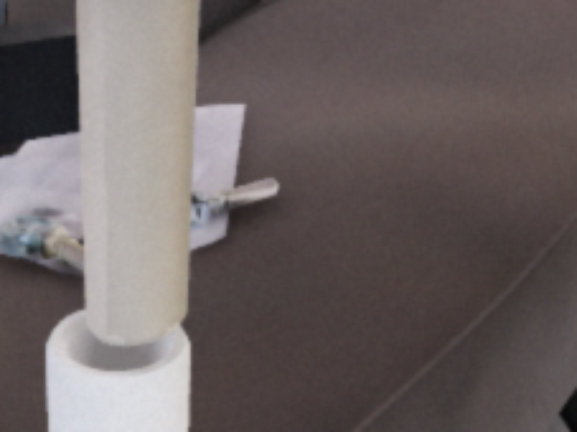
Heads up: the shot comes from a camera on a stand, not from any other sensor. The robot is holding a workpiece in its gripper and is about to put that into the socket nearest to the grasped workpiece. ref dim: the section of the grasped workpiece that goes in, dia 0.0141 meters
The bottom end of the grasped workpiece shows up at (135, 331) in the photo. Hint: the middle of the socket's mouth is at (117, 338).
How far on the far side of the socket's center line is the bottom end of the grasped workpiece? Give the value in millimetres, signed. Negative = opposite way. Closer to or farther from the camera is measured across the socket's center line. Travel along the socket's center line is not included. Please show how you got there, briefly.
Leading end at (135, 331), socket at (117, 338)
Gap along the axis ≈ 3.0 mm
Pushed straight in, it lands at (135, 349)
Its miss has a component of 11.5 px nearer to the camera
Scale that way ≈ 3.99 px/mm
Offset = 11.5 / 3.99 = 2.9 mm
Final answer: -2.9
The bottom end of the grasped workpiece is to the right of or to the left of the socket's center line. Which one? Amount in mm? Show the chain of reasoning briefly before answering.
Leading end at (135, 331), socket at (117, 338)
Gap along the axis ≈ 3.0 mm
Pushed straight in, it lands at (135, 349)
Its miss has a component of 18.6 px to the right
Scale that way ≈ 7.27 px/mm
Offset = 18.6 / 7.27 = 2.6 mm
Final answer: 2.6 mm right
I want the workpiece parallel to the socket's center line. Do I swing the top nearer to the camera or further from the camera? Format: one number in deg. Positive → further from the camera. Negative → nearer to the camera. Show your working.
Leading end at (135, 331)
30 mm back along its center line: (127, 113)
If it were straight, that would be at (136, 122)
The difference has a component of 11.1 px further from the camera
At about 3.21 px/mm, that's 11.1 / 3.21 = 3.5 mm
Its top leans asin(3.5 / 30) = 7° that way, so its leading end points nearer to the camera
Final answer: -7
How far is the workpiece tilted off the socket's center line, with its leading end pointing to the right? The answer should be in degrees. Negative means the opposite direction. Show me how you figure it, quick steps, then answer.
Leading end at (135, 331)
30 mm back along its center line: (127, 113)
If it were straight, that would be at (136, 122)
The difference has a component of 8.8 px to the left
At about 8.39 px/mm, that's 8.8 / 8.39 = 1.0 mm
Its top leans asin(1.0 / 30) = 2° that way, so its leading end points to the right
Final answer: 2
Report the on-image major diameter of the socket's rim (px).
110
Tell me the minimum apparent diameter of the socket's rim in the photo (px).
59
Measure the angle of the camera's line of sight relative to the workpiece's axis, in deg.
63
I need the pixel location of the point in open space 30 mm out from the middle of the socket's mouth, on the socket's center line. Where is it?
(115, 137)
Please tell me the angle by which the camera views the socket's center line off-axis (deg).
56
